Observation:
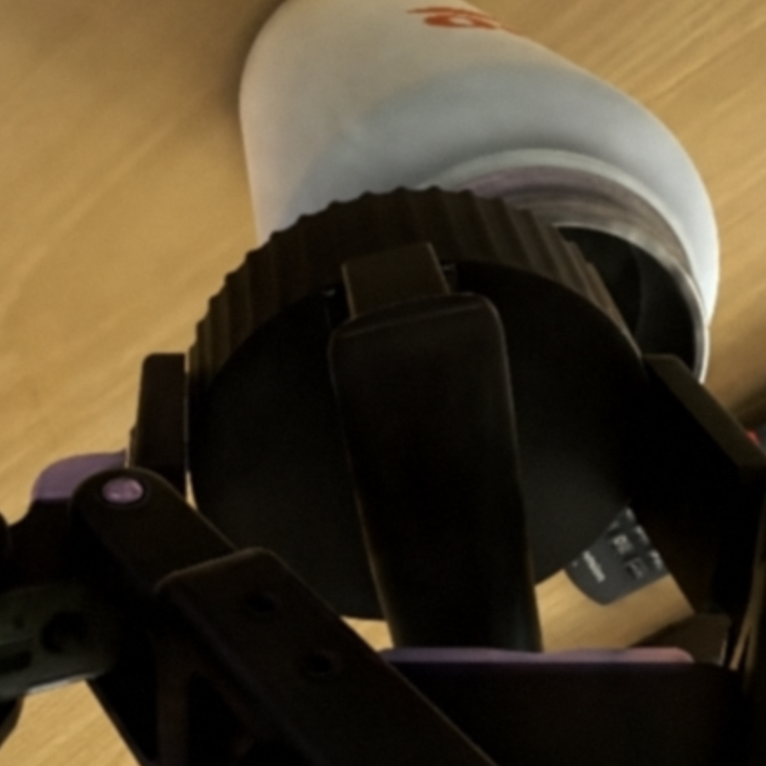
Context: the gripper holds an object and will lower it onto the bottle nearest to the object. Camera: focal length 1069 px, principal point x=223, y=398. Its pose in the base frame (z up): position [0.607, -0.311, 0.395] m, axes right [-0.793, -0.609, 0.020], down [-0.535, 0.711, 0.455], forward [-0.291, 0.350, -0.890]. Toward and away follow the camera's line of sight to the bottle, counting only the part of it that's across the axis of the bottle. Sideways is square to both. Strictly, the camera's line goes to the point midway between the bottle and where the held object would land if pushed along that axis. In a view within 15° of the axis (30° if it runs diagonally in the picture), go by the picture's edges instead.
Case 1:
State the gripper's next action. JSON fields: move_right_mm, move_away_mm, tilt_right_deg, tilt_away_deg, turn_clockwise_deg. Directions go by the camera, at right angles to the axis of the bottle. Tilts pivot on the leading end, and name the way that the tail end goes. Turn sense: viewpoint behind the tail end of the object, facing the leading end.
{"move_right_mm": 21.3, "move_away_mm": 17.0, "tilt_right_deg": 5, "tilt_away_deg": -8, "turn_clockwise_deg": 0}
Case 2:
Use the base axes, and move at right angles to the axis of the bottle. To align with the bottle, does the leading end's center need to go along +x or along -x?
-x
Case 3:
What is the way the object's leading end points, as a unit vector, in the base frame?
[0.10, -0.13, -0.99]
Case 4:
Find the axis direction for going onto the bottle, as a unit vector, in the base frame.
[0.00, 0.00, -1.00]
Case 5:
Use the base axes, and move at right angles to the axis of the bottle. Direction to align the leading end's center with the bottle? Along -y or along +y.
-y
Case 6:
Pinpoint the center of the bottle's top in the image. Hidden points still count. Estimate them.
x=541, y=374
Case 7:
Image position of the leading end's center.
x=397, y=380
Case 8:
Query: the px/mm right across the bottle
6.0
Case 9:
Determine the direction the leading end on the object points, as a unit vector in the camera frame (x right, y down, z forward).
[-0.02, -0.59, 0.80]
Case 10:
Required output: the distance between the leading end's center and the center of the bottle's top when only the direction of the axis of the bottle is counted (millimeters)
10
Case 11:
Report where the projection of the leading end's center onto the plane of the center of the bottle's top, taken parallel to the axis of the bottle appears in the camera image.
x=387, y=354
